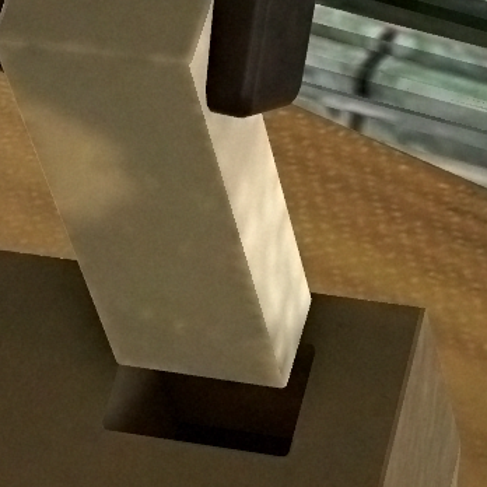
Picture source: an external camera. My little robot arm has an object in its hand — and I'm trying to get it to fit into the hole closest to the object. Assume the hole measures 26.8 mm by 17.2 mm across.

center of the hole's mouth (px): [208, 386]
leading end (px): [214, 332]
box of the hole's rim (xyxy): [100, 318, 317, 457]
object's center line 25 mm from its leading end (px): [182, 234]
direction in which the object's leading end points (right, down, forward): [0.17, 0.50, 0.85]
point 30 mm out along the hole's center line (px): [165, 285]
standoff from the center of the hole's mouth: 4 mm
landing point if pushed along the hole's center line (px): [219, 343]
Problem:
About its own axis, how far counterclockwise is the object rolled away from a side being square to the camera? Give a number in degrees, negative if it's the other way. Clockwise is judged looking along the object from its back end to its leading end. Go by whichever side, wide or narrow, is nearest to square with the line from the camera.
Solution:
-30
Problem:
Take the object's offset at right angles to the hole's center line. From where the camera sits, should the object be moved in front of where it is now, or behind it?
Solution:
in front
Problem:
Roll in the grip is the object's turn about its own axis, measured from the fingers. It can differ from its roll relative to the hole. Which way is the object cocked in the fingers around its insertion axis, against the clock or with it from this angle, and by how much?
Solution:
Against the clock, 5°
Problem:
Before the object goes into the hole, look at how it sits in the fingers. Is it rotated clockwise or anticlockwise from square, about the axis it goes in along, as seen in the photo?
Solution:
It's rotated anticlockwise from square.
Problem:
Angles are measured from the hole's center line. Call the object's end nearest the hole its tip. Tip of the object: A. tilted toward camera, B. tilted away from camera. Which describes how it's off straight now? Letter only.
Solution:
A
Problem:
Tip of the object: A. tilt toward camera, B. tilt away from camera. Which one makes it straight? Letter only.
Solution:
B
